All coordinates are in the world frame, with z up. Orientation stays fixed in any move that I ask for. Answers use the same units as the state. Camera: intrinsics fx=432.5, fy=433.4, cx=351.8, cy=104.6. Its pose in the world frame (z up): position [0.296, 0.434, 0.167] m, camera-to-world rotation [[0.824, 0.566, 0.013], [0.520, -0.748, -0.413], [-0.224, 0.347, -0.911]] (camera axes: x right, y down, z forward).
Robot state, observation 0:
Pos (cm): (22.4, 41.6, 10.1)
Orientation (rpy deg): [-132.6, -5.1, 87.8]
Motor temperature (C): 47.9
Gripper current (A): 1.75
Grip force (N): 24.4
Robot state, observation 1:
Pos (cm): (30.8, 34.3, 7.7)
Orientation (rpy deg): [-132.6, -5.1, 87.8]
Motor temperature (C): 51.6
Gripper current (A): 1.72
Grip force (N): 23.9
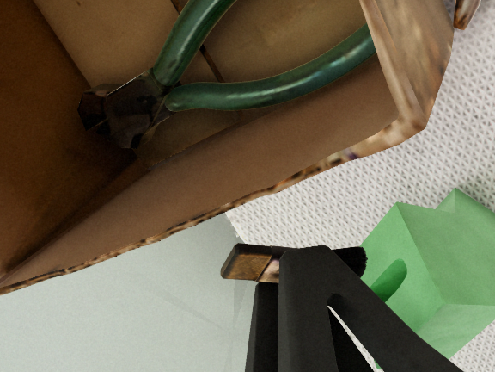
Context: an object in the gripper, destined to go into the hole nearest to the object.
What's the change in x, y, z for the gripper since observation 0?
(8.4, -7.3, -2.4)
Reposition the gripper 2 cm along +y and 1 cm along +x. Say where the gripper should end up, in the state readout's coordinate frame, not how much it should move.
(31.8, 36.3, 7.7)
